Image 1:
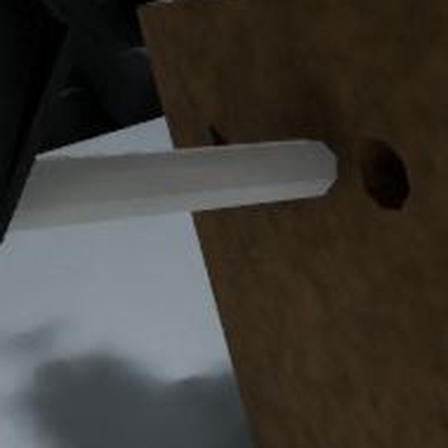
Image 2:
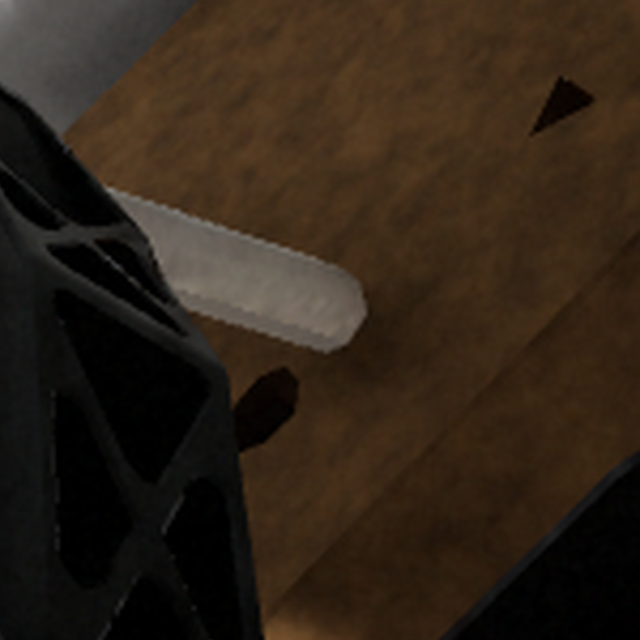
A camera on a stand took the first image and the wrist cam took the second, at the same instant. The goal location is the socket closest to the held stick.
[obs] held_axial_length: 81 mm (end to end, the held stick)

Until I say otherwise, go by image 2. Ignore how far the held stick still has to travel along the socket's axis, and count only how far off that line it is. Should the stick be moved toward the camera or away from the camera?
away from the camera
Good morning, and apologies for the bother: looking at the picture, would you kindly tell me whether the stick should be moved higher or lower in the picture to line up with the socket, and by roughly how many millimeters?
Lower, by 10.2 mm
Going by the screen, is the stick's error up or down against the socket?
The error is up on the screen.
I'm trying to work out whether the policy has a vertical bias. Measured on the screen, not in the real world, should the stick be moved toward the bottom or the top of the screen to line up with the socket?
Bottom
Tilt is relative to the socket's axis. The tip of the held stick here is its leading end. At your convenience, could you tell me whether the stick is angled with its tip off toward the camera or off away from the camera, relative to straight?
Away
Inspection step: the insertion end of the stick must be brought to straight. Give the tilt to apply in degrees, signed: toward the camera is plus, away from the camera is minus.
17.5°
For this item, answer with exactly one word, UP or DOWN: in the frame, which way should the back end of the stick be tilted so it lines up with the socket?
UP
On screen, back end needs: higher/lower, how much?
Higher, 18.3°
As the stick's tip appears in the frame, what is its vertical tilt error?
Tip tilted up
